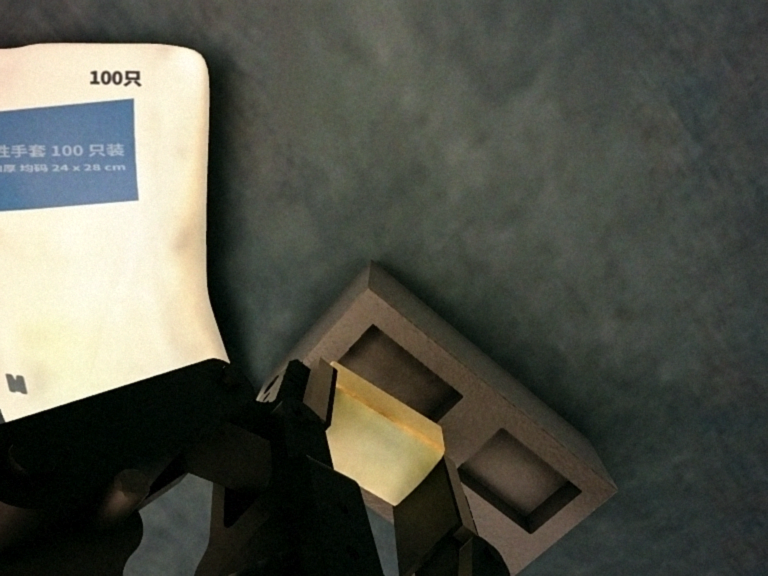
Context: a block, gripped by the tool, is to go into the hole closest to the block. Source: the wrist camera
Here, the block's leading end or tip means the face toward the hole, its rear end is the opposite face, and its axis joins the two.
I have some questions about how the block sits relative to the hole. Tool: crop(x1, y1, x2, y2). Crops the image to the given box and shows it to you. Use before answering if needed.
crop(250, 266, 560, 576)
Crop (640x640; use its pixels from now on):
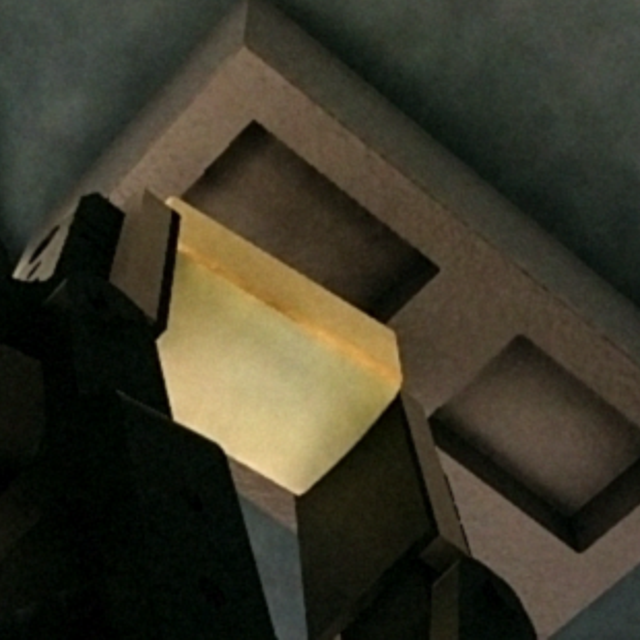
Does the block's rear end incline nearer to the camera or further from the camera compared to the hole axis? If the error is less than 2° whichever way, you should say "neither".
neither
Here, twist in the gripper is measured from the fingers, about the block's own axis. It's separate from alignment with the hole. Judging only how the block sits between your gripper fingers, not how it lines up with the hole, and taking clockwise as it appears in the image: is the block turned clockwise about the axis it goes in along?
No
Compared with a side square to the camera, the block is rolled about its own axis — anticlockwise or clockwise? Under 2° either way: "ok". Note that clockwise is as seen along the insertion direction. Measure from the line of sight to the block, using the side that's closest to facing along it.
Clockwise
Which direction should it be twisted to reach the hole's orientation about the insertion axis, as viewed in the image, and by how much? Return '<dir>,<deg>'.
clockwise,7
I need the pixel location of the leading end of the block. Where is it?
(241, 317)
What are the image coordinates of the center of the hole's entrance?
(296, 249)
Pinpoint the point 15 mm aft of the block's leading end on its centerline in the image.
(236, 373)
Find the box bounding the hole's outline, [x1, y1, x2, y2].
[150, 118, 442, 371]
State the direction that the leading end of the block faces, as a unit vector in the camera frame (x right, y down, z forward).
[0.02, -0.30, 0.95]
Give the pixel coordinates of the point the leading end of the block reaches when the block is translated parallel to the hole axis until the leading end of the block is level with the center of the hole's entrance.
(247, 247)
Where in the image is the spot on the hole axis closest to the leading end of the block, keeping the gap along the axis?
(296, 320)
